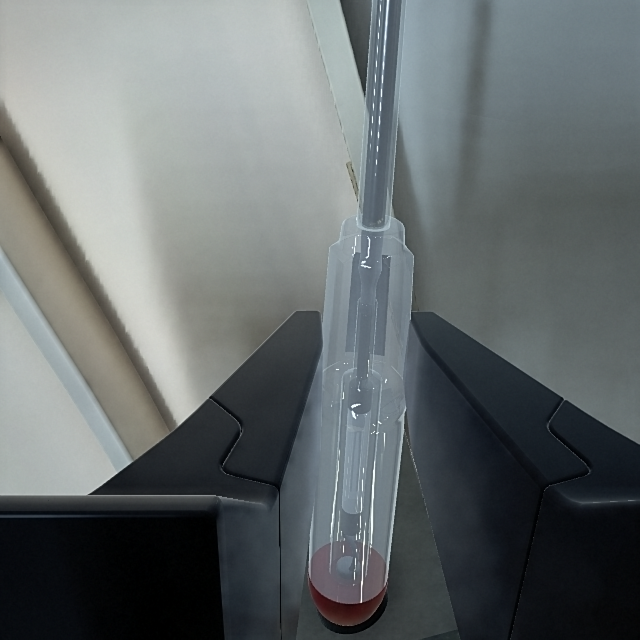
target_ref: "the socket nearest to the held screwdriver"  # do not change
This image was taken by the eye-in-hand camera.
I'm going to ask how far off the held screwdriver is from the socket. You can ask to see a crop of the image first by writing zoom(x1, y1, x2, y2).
zoom(150, 290, 500, 640)
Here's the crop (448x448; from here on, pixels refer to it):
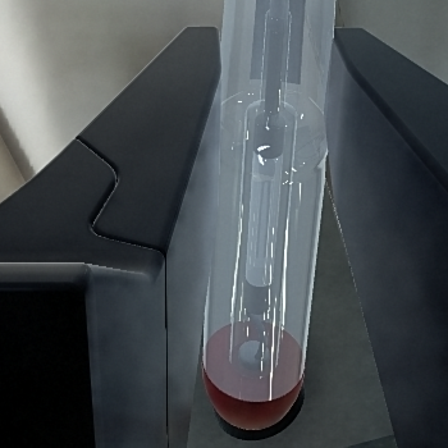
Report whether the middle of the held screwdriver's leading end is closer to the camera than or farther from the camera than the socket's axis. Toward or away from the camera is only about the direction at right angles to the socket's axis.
Closer
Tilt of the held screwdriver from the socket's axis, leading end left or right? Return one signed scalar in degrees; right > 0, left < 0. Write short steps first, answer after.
Leading end at (250, 398)
50 mm back along its center line: (270, 126)
If it were straight, that would be at (143, 153)
The difference has a component of 127.0 px right
At about 8.09 px/mm, that's 127.0 / 8.09 = 15.7 mm
Its rear end leans asin(15.7 / 50) = 18° that way, so its leading end points left
Answer: -18
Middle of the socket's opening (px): (258, 396)
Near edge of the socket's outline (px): (275, 435)
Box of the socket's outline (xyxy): [212, 355, 304, 440]
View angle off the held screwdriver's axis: 39°
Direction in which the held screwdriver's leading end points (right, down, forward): [-0.03, 0.87, 0.49]
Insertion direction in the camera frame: [0.28, 0.81, 0.52]
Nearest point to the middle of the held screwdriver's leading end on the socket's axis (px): (234, 340)
